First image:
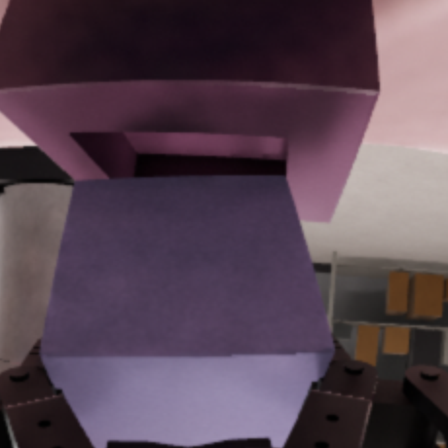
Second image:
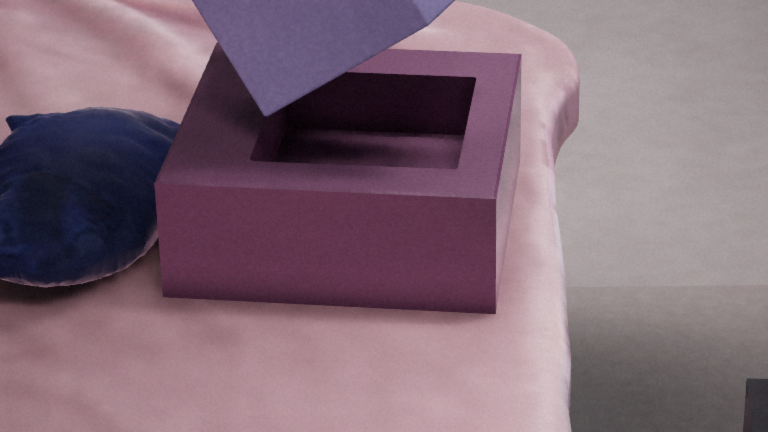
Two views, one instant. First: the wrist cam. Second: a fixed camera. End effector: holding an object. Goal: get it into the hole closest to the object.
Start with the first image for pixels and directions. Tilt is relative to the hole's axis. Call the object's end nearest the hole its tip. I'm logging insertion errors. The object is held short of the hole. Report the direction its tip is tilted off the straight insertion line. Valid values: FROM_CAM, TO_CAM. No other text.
FROM_CAM
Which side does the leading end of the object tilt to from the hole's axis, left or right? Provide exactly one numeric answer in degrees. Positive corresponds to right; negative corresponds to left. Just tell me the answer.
-6
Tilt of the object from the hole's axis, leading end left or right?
left
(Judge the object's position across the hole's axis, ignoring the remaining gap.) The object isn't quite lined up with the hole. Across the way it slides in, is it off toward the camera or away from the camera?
away
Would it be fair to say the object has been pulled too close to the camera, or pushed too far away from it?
pushed
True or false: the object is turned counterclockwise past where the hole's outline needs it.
False
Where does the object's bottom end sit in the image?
(182,251)
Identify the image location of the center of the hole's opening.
(191,174)
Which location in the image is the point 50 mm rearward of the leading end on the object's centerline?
(185,364)
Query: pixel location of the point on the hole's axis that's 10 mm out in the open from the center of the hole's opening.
(188,199)
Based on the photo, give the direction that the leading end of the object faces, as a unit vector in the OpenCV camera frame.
[-0.01, -0.72, 0.69]
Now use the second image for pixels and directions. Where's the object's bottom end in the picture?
(377,44)
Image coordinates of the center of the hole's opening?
(366,117)
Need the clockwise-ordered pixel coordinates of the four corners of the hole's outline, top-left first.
(283,69), (476,77), (457,170), (248,160)
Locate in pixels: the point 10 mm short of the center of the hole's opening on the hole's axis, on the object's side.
(365,92)
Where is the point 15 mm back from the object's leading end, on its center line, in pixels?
(355,7)
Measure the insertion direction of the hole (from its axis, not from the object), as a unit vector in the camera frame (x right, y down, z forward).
[0.02, 0.87, 0.49]
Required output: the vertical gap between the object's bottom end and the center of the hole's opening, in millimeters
29.3 mm
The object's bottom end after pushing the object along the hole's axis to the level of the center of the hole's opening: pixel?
(379,119)
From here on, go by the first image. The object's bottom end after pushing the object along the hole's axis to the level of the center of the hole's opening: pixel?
(191,179)
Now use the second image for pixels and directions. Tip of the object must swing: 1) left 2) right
1
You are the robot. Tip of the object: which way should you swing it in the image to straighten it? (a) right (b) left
b
